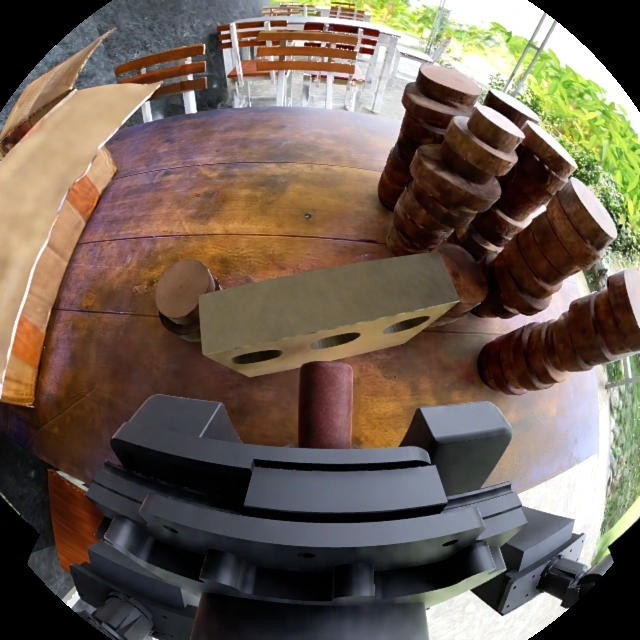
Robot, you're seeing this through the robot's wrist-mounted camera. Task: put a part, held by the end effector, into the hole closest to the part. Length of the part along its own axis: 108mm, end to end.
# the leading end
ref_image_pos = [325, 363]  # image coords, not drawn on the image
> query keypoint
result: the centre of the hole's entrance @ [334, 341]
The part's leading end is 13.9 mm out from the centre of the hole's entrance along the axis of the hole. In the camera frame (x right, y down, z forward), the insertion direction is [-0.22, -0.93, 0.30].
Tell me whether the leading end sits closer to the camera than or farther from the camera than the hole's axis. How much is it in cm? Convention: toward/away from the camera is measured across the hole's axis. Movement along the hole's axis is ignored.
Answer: Hard to tell from this view: somewhere between 1.10 cm closer and 0.20 cm farther. A closer look or another angle would help.
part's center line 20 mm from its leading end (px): [325, 396]
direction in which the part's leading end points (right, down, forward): [0.02, -0.95, 0.31]
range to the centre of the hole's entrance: 17.0 cm
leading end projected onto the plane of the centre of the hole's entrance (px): [320, 341]
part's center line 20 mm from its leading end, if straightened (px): [333, 395]
